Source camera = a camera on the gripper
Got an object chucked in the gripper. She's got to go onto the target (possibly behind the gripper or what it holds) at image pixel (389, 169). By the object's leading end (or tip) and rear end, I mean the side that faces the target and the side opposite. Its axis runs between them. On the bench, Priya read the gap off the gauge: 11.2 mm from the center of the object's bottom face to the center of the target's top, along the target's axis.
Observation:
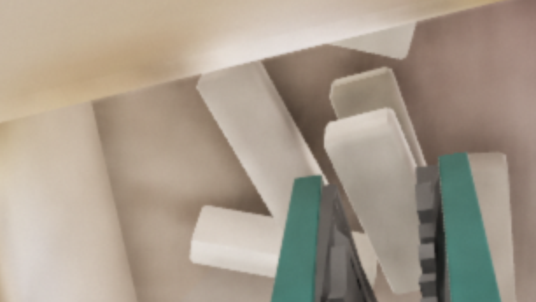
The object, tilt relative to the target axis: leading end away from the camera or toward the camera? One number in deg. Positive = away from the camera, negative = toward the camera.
-5.0
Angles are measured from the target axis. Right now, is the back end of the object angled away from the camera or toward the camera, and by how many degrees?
Away from the camera, 5.0 degrees
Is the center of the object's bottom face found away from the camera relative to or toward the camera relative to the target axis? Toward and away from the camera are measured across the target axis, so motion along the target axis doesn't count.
Toward
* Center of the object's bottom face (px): [393, 192]
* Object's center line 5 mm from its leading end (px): [393, 215]
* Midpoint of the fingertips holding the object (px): [396, 231]
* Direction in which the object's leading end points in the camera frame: [0.09, -0.52, 0.85]
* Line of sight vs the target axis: 35.5°
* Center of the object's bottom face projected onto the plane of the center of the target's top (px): [394, 150]
